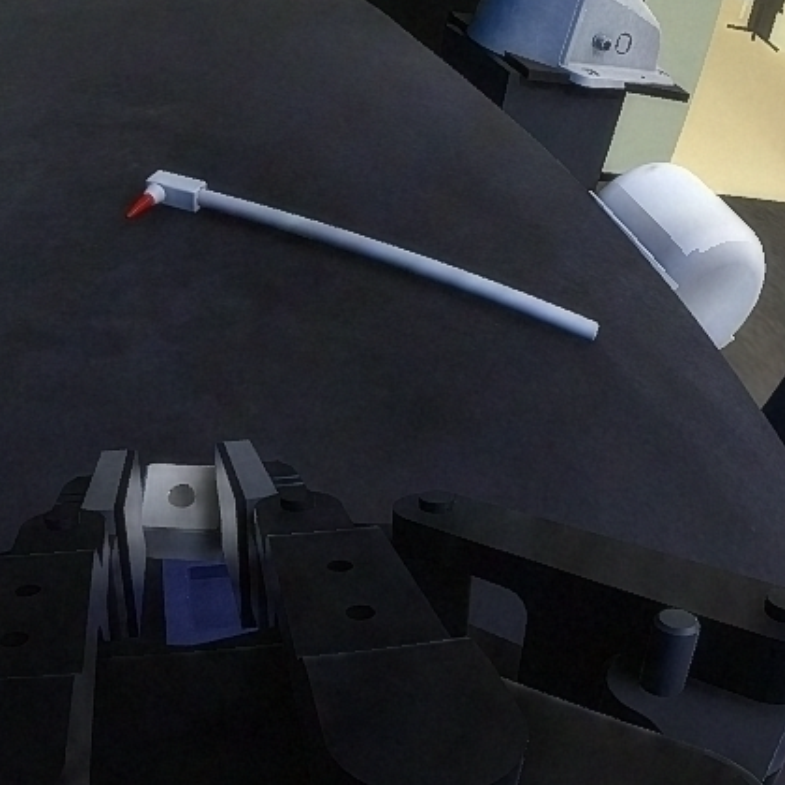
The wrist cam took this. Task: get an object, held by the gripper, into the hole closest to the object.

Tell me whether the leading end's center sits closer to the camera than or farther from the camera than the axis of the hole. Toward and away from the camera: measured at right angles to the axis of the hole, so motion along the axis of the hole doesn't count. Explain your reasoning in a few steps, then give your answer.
Leading end at [185, 527], hole at [223, 595]
Gap along the axis ≈ 27.4 mm
Pushed straight in, it lands at [189, 584]
Its miss has a component of 11.8 px farther from the camera
Scale that way ≈ 3.58 px/mm
Offset = 11.8 / 3.58 = 3.3 mm
=> Farther
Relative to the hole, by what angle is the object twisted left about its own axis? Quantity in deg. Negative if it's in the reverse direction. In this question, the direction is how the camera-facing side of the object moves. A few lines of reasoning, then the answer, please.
Across its leading end, its midline runs from [147, 525] to [223, 529]
Matched to the hole, that would run from [147, 530] to [223, 524]
So it's rolled about 9° left
=> 9
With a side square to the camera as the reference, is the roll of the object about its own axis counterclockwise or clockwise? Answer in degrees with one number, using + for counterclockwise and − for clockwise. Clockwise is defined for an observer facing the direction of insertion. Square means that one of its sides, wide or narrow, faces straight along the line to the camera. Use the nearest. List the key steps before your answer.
Across its leading end, its midline runs from [147, 525] to [223, 529]
Square to the camera, that would run from [147, 531] to [223, 523]
So it's rolled about 10° clockwise
=> -10
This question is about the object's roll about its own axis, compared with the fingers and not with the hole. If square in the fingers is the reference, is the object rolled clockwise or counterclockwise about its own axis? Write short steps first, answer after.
Across its leading end, its midline runs from [147, 525] to [223, 529]
Square in the fingers, that would run from [147, 530] to [223, 524]
So it's rolled about 9° clockwise
=> Clockwise
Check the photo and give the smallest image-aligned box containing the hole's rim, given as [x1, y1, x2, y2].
[185, 561, 262, 630]
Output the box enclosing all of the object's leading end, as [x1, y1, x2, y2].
[142, 494, 226, 563]
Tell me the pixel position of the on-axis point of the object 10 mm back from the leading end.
[182, 501]
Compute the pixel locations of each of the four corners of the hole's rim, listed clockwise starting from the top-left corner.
[185, 567], [253, 561], [262, 623], [190, 630]
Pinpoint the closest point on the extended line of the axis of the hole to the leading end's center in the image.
[224, 539]
